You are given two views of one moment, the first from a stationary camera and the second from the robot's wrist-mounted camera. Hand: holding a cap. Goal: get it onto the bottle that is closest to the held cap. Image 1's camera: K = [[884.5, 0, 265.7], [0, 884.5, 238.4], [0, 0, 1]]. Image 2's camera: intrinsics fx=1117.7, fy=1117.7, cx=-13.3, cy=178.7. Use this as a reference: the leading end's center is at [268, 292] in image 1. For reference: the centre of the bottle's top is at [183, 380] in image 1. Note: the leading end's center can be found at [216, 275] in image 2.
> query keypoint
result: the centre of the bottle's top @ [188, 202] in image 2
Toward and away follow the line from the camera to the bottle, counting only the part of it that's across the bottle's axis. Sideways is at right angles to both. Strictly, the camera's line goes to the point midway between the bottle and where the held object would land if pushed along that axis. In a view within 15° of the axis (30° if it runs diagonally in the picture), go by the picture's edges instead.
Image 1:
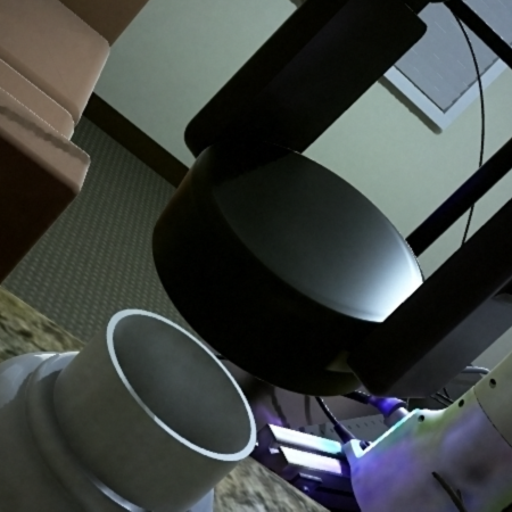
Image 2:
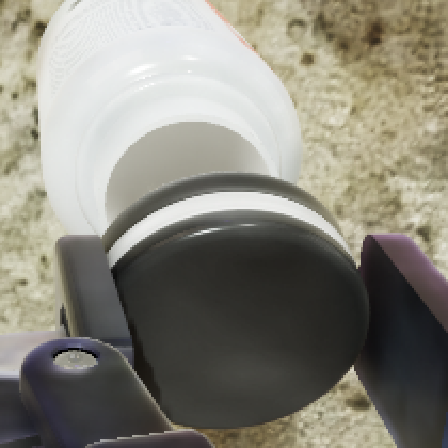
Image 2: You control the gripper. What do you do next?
Tilt the cap's back end 5° to the right and 14° nearer to the camera, pivoting on its leading end. Shift the cap 4.2 mm nearer to the camera. Then slide it straight on.
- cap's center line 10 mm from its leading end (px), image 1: [303, 246]
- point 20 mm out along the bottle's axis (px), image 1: [265, 299]
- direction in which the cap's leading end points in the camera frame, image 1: [-0.52, 0.70, 0.50]
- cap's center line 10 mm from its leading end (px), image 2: [227, 318]
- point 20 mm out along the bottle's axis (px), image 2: [206, 245]
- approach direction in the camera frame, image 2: [0.03, -0.32, 0.95]
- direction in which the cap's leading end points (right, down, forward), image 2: [0.02, -0.56, 0.83]
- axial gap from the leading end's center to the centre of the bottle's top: 22.5 mm
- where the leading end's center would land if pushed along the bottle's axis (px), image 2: [195, 223]
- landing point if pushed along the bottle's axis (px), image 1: [173, 387]

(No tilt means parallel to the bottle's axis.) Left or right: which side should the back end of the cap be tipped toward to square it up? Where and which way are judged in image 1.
Right
